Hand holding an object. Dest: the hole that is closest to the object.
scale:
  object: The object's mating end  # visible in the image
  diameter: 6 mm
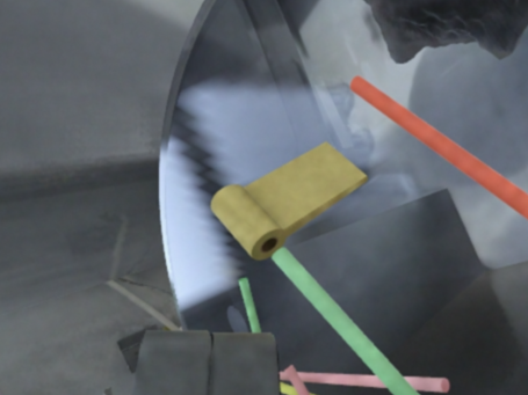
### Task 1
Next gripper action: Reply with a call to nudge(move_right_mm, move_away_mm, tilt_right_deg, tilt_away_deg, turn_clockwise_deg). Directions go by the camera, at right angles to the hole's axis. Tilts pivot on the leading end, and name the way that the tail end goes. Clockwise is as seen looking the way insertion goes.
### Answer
nudge(-0.4, 5.5, 0, -8, 0)
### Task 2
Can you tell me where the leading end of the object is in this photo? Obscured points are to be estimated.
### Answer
(278, 253)
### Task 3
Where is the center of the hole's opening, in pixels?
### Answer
(269, 244)
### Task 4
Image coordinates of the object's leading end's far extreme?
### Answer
(280, 255)
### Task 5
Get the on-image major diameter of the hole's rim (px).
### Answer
18 px
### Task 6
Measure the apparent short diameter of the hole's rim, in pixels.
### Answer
9 px
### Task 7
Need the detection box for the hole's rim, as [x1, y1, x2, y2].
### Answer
[261, 238, 277, 251]
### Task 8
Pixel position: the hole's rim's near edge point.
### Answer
(266, 241)
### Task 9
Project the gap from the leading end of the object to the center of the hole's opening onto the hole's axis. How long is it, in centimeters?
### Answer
0.83 cm
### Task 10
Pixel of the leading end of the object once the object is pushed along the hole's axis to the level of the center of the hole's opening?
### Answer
(264, 238)
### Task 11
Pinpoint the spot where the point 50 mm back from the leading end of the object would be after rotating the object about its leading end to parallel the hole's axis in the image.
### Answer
(377, 362)
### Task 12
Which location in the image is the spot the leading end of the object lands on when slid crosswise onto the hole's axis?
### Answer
(282, 259)
